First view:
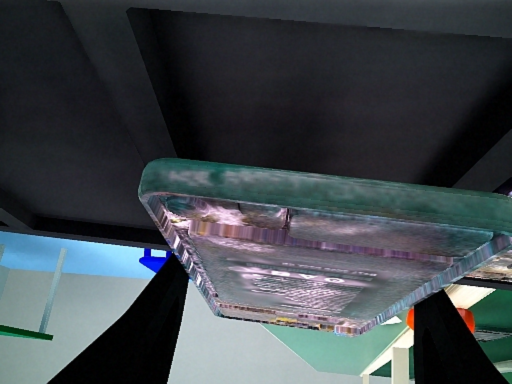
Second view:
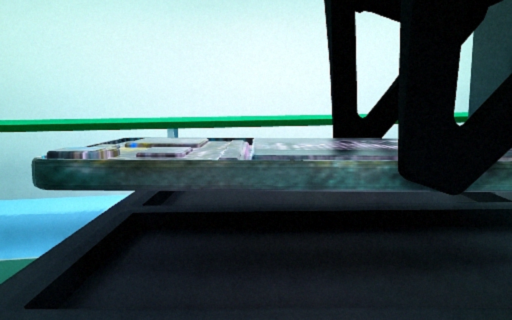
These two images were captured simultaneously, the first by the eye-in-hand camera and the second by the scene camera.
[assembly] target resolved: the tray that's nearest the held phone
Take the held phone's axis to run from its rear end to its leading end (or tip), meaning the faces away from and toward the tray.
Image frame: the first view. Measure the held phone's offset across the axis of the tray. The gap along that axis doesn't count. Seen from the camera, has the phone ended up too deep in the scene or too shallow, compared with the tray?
Too deep
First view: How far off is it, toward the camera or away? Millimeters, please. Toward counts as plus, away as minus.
-5.7 mm
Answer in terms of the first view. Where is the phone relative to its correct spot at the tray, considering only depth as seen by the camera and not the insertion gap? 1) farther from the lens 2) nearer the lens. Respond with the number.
1
